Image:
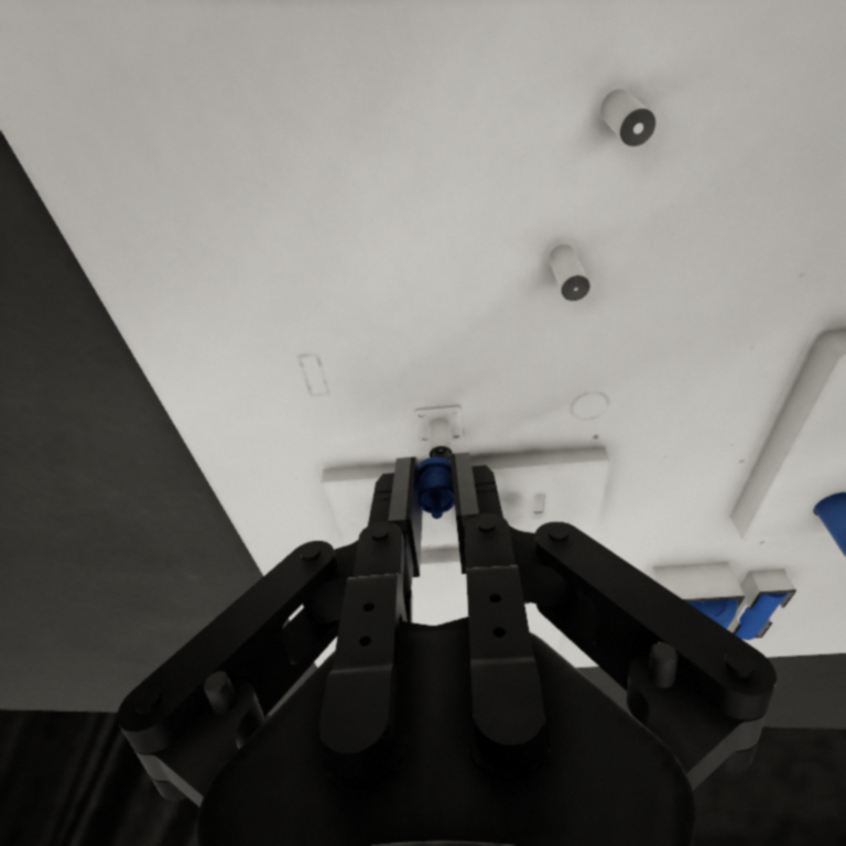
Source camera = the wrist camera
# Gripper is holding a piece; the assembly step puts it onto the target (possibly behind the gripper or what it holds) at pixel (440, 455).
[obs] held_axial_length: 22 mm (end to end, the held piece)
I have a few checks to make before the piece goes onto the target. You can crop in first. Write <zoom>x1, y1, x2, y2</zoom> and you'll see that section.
<zoom>370, 420, 510, 560</zoom>
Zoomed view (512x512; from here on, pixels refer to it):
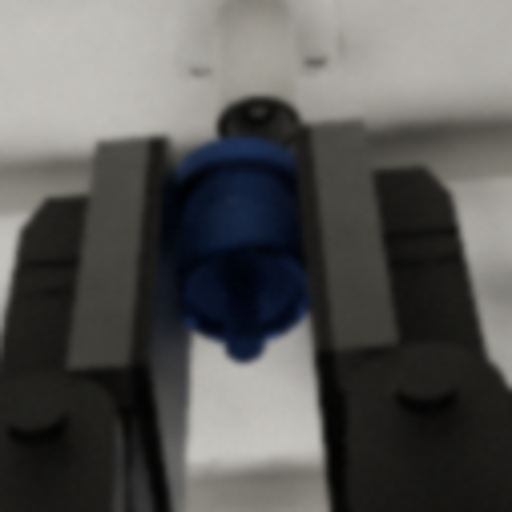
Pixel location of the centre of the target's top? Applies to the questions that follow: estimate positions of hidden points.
[259, 129]
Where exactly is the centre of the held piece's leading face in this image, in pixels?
[239, 190]
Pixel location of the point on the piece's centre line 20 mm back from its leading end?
[245, 334]
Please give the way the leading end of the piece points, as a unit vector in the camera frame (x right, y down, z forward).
[-0.01, -0.57, 0.82]
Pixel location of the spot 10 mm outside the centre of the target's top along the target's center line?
[263, 206]
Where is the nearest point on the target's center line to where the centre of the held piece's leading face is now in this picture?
[261, 169]
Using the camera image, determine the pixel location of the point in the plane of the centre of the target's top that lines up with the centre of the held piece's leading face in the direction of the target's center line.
[238, 150]
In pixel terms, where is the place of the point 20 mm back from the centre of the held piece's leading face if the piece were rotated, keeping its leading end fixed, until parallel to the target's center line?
[246, 356]
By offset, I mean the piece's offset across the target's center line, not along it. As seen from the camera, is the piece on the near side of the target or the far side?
far
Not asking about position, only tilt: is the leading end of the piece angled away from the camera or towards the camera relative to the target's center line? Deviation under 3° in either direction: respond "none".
away
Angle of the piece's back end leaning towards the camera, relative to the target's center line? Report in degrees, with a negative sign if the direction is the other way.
9
